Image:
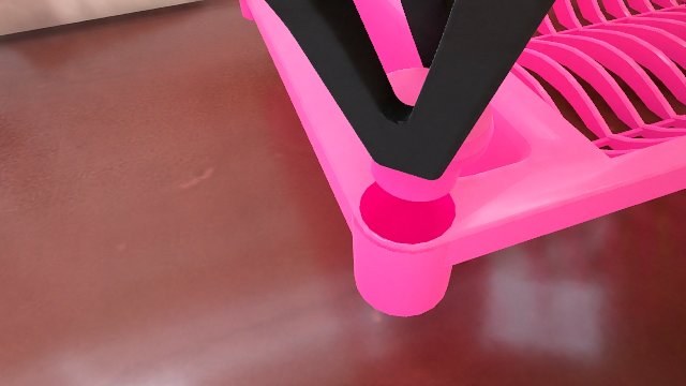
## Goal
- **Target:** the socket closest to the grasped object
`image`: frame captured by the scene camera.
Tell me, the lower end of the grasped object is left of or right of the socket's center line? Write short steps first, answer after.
Lower end at [414, 167], socket at [407, 206]
Gap along the axis ≈ 7.2 mm
Pushed straight in, it lands at [412, 187]
Its miss has a component of 3.2 px right
Scale that way ≈ 3.93 px/mm
Offset = 3.2 / 3.93 = 0.8 mm
So: Right
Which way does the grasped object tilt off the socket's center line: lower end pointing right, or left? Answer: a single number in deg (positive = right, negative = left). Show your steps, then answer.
Lower end at [414, 167]
10 mm back along its center line: [420, 138]
If it were straight, that would be at [417, 136]
The difference has a component of 3.7 px right
At about 4.33 px/mm, that's 3.7 / 4.33 = 0.9 mm
Its back end leans asin(0.9 / 10) = 5° that way, so its lower end points left
So: -5
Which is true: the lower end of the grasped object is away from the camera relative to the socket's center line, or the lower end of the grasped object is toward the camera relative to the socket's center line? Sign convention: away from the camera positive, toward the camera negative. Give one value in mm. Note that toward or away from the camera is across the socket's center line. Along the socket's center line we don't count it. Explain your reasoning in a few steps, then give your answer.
Lower end at [414, 167], socket at [407, 206]
Gap along the axis ≈ 7.2 mm
Pushed straight in, it lands at [412, 187]
Its miss has a component of 19.3 px away from the camera
Scale that way ≈ 2.82 px/mm
Offset = 19.3 / 2.82 = 6.8 mm
So: 6.8
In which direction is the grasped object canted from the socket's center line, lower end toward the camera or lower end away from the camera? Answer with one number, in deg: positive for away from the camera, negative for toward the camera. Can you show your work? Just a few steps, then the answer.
Lower end at [414, 167]
10 mm back along its center line: [420, 138]
If it were straight, that would be at [417, 136]
The difference has a component of 1.2 px toward the camera
At about 2.71 px/mm, that's 1.2 / 2.71 = 0.4 mm
Its back end leans asin(0.4 / 10) = 2° that way, so its lower end points away from the camera
So: 2
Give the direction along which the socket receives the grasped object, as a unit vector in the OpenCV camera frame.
[0.04, 0.69, 0.72]
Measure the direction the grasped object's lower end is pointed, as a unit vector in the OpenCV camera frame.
[-0.03, 0.65, 0.76]
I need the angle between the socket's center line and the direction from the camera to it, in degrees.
42°
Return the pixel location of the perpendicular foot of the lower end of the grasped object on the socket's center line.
[408, 186]
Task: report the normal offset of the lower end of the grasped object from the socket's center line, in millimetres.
6.9 mm
